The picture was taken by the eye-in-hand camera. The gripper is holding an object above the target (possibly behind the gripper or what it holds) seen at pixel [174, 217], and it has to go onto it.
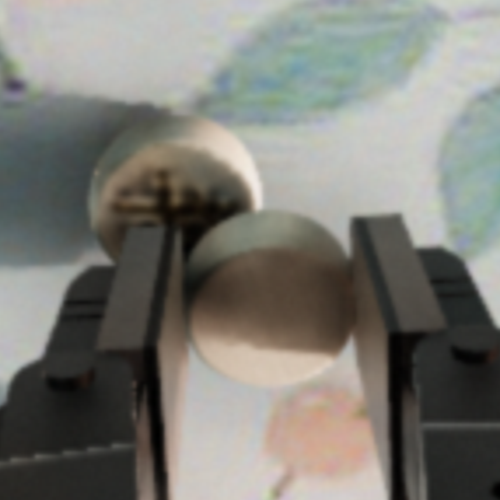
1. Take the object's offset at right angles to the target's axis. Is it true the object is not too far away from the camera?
No

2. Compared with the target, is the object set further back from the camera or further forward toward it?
Further back

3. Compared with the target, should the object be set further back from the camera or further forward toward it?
Further forward

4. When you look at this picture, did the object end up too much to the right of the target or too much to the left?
right

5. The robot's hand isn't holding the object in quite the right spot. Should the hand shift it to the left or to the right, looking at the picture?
It should shift it to the left.

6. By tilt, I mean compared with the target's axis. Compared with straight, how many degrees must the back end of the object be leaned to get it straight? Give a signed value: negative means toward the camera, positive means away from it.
-4°
